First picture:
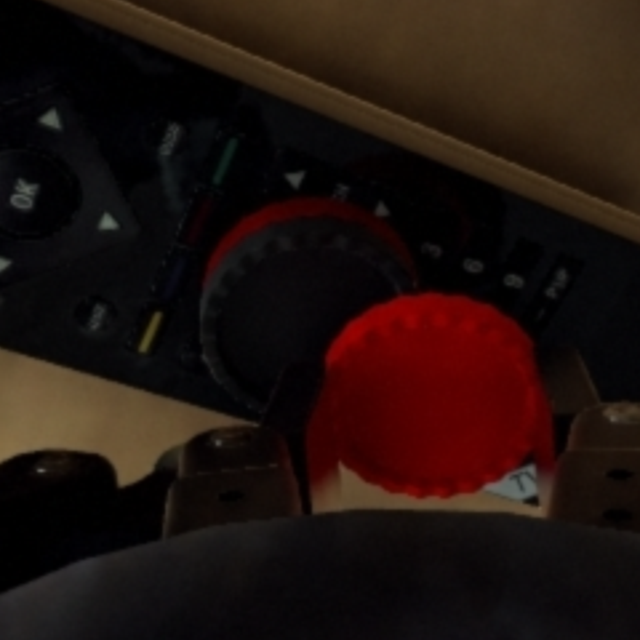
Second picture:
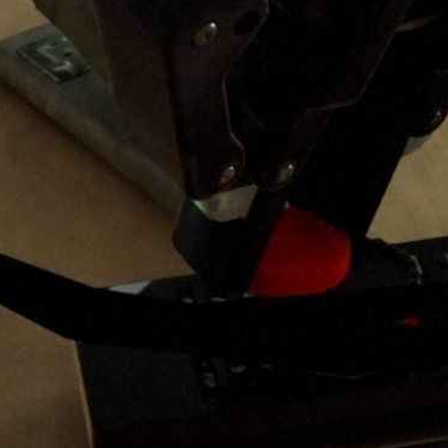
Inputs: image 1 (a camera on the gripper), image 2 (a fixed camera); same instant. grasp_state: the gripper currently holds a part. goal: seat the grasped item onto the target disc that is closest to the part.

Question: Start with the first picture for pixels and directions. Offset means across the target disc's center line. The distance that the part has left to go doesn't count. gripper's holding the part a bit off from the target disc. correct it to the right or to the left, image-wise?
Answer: to the left
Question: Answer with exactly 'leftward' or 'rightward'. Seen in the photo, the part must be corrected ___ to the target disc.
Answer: leftward
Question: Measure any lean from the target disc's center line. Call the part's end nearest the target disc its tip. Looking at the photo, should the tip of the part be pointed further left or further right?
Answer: It should be pointed further left.
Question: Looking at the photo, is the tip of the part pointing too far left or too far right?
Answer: It's pointing too far right.
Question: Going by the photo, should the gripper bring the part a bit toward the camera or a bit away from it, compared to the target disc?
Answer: A bit toward the camera, 8.6 mm.
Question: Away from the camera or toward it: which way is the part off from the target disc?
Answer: away
